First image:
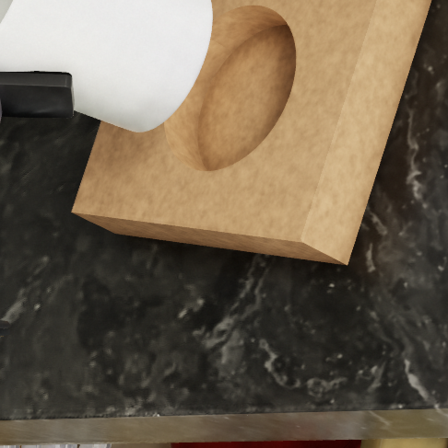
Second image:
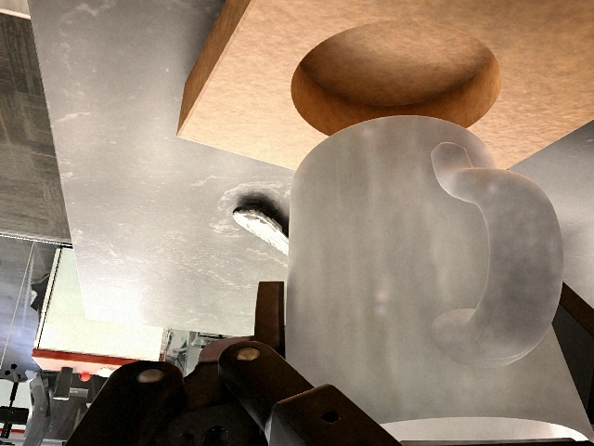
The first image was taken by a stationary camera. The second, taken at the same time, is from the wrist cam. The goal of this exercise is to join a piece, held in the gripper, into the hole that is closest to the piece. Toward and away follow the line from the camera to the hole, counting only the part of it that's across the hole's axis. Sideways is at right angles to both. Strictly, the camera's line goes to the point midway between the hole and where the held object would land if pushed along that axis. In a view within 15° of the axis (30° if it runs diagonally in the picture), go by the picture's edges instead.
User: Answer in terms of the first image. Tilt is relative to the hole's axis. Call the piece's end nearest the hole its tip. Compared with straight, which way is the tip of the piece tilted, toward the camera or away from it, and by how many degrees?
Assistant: Toward the camera, 12°

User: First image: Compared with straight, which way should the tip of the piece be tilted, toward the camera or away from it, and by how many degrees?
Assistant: Away from the camera, 12°

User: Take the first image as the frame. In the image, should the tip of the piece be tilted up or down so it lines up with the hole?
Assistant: down
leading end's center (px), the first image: (167, 56)
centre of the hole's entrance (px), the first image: (228, 87)
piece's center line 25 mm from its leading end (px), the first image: (114, 33)
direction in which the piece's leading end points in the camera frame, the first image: [0.80, 0.28, 0.52]
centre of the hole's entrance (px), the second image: (393, 94)
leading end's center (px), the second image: (390, 185)
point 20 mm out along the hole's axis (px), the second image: (393, 144)
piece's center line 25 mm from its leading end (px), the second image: (400, 251)
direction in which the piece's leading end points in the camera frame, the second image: [-0.02, -0.81, 0.59]
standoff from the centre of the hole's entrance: 35.6 mm
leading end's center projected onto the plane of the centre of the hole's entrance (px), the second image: (390, 93)
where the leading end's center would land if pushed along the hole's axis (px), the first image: (228, 90)

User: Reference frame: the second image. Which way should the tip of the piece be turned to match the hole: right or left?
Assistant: Right

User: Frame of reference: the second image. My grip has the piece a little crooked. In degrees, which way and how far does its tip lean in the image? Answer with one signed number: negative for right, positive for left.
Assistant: 6°
